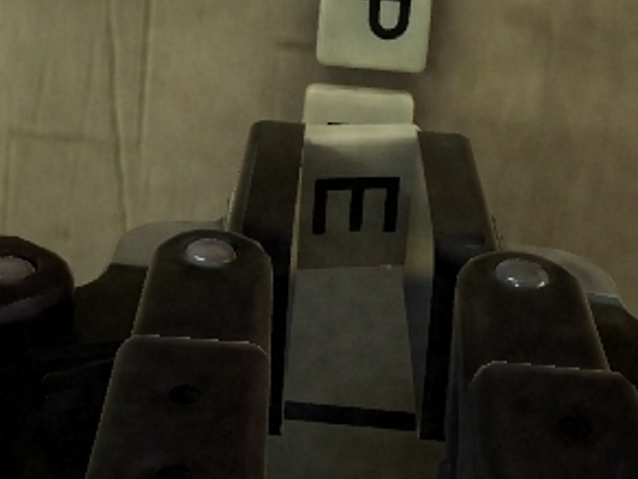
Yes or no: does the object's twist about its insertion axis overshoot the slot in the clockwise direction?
No

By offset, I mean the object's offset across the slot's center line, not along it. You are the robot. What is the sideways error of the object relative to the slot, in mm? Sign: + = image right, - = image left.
-2.8 mm

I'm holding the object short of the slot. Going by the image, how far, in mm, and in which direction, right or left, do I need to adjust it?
2.8 mm, right

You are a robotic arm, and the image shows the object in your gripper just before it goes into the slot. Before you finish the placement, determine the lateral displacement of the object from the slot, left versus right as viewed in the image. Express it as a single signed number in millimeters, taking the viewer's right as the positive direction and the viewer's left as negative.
-2.8 mm

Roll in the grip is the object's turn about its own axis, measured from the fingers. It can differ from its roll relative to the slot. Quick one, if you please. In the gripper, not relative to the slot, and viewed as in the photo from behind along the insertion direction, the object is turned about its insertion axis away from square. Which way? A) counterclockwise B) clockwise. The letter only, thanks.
A

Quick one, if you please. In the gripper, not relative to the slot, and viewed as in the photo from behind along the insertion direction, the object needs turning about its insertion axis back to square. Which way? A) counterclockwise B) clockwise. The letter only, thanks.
B

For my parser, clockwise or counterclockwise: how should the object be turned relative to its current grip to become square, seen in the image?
clockwise

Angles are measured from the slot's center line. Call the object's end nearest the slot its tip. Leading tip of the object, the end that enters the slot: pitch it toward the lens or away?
Toward the lens
